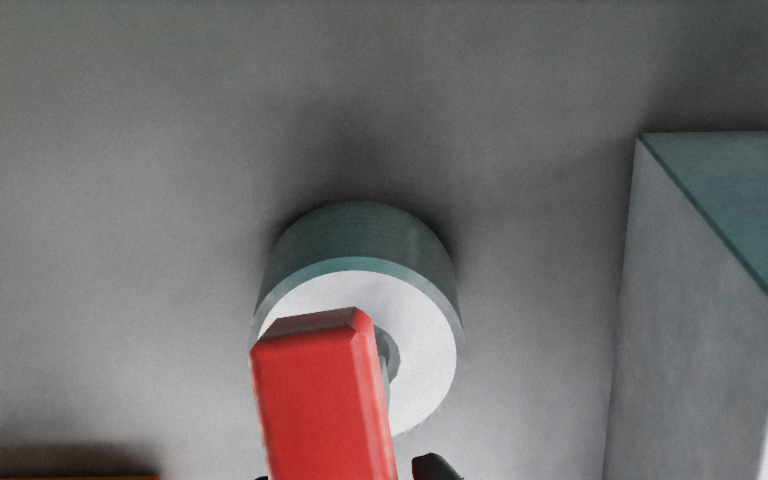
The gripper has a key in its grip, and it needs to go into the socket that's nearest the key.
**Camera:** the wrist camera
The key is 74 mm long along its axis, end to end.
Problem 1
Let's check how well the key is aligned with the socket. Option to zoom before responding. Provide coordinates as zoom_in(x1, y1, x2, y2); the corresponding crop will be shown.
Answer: zoom_in(290, 230, 540, 480)
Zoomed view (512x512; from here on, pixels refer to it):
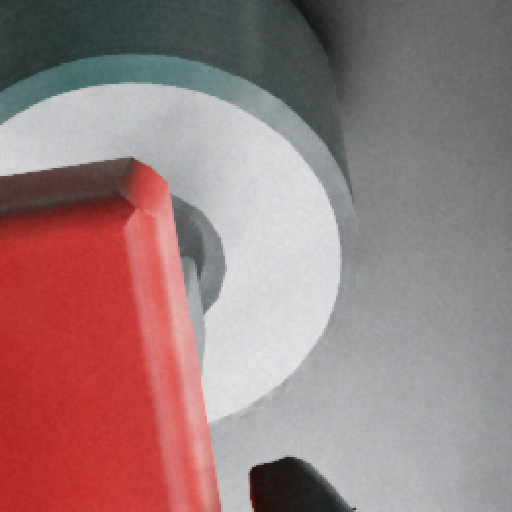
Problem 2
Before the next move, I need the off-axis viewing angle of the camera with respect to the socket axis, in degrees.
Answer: 32°
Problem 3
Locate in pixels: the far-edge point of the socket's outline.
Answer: [133, 336]
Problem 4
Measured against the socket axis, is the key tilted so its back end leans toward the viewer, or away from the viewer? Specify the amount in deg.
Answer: toward, 20°
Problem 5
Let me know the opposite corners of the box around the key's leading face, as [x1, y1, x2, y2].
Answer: [110, 254, 207, 348]
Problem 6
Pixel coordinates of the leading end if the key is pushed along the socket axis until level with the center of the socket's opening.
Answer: [159, 271]
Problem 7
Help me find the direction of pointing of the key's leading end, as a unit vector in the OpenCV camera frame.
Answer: [0.03, -0.08, 1.00]
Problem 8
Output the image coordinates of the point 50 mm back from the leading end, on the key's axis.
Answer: [123, 473]
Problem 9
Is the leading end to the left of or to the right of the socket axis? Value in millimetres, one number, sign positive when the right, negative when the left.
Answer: +2.3
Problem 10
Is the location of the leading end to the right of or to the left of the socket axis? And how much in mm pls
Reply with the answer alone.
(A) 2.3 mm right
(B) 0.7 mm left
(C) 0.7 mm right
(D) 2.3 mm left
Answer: A
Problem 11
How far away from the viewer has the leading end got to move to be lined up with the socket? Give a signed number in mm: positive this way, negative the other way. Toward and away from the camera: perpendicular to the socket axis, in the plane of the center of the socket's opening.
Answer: -0.6
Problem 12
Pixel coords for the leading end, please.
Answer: [159, 301]
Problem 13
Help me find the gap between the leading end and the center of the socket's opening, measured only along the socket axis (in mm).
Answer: 5.2 mm
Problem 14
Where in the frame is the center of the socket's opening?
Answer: [135, 266]
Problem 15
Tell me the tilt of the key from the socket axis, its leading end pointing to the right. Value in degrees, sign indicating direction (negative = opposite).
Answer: +3
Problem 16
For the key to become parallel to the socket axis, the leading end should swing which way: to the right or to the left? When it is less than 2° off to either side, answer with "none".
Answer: left
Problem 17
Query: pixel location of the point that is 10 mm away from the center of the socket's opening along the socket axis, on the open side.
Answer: [133, 324]
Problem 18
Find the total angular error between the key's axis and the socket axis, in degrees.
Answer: 20°
